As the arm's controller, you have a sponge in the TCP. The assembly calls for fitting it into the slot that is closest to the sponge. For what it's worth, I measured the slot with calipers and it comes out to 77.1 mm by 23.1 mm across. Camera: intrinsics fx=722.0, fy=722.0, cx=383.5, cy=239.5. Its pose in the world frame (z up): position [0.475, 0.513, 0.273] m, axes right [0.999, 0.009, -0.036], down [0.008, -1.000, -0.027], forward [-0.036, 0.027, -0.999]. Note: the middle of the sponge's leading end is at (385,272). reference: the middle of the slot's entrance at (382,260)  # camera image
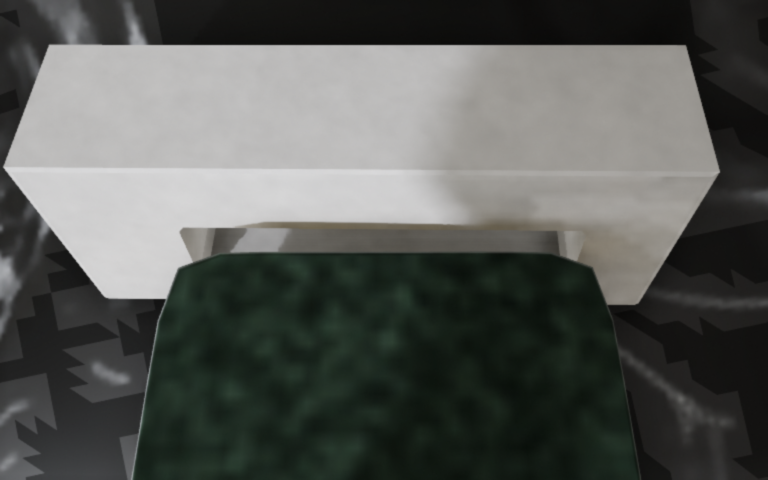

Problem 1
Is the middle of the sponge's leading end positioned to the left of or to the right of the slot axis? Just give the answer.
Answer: Right

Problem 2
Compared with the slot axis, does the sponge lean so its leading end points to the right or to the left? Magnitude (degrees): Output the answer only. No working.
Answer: Left, 1.7°

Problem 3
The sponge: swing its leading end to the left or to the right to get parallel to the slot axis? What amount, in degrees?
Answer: Right, 1.7°

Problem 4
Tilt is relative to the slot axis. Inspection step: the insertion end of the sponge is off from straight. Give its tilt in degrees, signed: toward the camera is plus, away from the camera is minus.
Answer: 2.1°

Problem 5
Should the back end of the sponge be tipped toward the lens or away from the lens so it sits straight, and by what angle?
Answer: Toward the lens, 2.1°

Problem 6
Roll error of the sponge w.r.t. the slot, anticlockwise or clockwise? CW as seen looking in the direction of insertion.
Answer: Clockwise

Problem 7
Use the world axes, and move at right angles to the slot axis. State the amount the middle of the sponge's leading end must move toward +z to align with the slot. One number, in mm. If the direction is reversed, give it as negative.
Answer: -6.5

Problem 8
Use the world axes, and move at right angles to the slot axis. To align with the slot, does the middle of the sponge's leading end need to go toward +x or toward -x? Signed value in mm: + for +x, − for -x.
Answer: -1.0

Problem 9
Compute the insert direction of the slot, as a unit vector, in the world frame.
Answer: [0.00, 0.87, -0.50]

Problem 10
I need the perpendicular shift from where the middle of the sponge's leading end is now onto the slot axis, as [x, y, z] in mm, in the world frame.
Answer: [-1.0, -3.7, -6.5]

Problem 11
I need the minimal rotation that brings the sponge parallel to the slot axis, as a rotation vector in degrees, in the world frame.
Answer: [-2, -1, -1]

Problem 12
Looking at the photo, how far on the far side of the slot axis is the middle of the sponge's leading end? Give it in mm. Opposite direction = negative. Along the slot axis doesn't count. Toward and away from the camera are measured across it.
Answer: -7.6

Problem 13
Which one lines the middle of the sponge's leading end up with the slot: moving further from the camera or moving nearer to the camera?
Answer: Further

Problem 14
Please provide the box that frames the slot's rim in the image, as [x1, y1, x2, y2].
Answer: [175, 227, 590, 289]

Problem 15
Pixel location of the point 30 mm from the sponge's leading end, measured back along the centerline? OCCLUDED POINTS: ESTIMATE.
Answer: (386,435)

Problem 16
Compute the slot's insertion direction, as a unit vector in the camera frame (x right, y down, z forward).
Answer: [0.03, -0.85, 0.52]

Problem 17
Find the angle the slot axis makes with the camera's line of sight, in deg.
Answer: 60.2°

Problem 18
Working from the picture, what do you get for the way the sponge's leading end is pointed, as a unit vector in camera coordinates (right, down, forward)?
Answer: [0.00, -0.87, 0.49]

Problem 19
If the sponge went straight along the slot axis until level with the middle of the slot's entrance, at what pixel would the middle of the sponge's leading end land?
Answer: (386,240)

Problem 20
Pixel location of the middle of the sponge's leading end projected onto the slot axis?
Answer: (381,291)
